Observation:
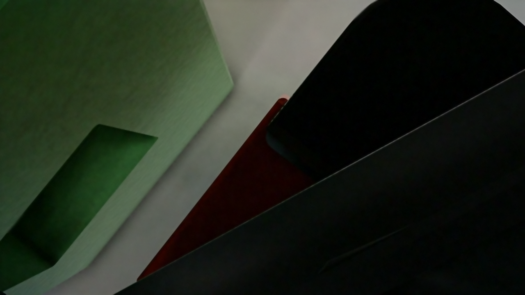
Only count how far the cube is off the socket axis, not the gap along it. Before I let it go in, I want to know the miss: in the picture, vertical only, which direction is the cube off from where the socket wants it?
Up

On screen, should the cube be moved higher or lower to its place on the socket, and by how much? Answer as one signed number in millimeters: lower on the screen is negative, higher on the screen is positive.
-31 mm

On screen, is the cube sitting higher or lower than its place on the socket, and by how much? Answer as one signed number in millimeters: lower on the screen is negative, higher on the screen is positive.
+31 mm

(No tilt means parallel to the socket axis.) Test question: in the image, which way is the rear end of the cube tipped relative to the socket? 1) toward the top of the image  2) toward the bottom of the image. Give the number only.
1

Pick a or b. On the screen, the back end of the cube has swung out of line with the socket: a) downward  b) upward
b

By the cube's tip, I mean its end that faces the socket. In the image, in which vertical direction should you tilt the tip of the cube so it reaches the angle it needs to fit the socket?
Up

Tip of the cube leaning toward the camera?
Yes
